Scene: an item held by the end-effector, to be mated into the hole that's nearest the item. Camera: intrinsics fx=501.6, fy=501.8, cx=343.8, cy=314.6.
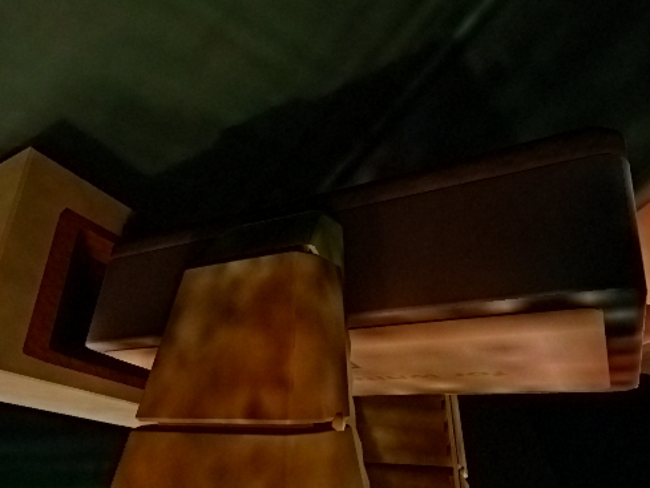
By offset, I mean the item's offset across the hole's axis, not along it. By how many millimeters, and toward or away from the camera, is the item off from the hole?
3 mm away from the camera.

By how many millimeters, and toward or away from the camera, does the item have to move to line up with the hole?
3 mm toward the camera.

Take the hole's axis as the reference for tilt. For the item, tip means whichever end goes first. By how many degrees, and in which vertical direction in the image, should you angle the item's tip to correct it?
5° down

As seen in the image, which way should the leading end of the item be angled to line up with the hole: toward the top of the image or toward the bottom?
bottom

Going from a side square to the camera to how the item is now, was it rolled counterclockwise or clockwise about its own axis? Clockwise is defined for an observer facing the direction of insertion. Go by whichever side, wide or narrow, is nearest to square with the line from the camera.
Clockwise

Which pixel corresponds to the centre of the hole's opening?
[167, 327]

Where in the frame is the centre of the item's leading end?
[180, 330]

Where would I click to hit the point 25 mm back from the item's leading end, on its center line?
[243, 323]

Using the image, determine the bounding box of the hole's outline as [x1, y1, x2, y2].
[47, 225, 243, 406]

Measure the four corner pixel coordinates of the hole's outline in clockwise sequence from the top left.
[79, 225], [243, 312], [234, 406], [47, 350]

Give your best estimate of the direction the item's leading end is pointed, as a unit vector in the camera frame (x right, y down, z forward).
[-0.89, 0.09, 0.45]

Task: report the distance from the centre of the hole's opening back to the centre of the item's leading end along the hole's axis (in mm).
2

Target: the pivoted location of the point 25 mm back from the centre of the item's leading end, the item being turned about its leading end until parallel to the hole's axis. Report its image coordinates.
[242, 316]
